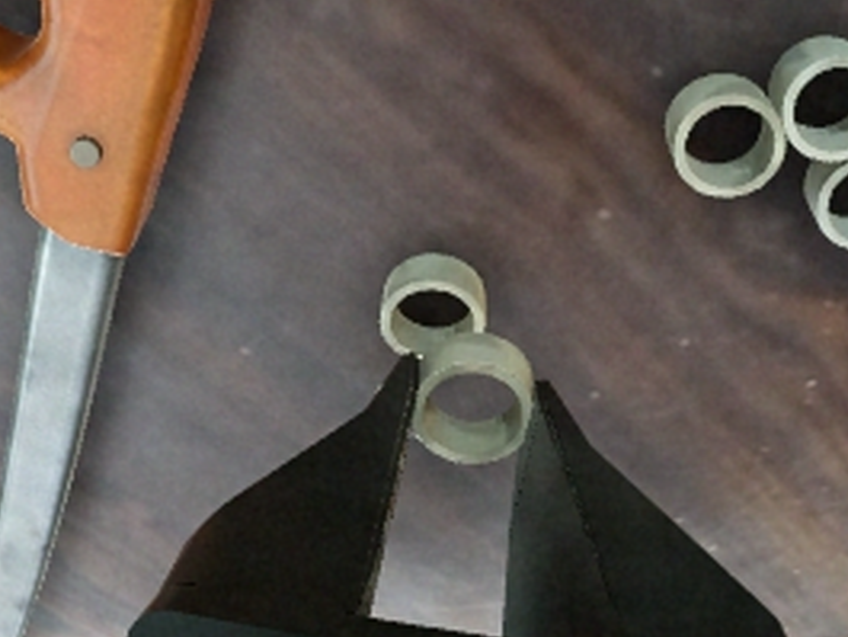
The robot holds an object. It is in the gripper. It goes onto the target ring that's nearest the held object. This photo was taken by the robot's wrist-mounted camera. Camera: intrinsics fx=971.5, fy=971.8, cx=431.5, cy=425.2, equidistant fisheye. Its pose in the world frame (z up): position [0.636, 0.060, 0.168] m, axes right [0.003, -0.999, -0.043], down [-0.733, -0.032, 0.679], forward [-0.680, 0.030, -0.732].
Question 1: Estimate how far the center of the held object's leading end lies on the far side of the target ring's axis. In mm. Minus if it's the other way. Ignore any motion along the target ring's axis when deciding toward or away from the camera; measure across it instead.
-6.3
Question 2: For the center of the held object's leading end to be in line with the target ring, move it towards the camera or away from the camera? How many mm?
6.3 mm away
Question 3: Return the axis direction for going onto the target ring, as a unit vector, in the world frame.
[0.00, 0.00, -1.00]
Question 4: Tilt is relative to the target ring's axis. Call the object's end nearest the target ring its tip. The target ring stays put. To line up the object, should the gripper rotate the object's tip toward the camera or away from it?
Rotate the tip 7° toward the camera.
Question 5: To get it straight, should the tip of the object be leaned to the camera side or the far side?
Lean it 7° to the camera side.
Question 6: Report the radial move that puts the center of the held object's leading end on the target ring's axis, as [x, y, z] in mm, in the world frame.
[-6.2, 8.4, 0.0]
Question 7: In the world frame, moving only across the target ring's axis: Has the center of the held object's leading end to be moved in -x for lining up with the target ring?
yes
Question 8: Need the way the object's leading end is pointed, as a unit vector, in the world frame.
[-0.12, -0.01, -0.99]
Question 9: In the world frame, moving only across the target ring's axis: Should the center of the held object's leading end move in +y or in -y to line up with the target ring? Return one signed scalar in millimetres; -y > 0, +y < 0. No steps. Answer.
-8.4
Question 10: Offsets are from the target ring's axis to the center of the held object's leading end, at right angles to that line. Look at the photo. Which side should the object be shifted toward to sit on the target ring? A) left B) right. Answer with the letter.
A
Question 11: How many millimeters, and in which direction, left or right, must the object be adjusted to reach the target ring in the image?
8.3 mm, left
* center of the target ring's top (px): [432, 324]
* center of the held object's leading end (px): [473, 382]
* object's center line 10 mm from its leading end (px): [472, 414]
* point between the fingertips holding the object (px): [463, 438]
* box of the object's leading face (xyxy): [414, 331, 532, 430]
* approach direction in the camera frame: [0.04, -0.68, 0.73]
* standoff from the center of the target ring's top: 25.1 mm
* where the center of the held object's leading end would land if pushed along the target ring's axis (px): [474, 300]
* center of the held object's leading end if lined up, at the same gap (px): [426, 406]
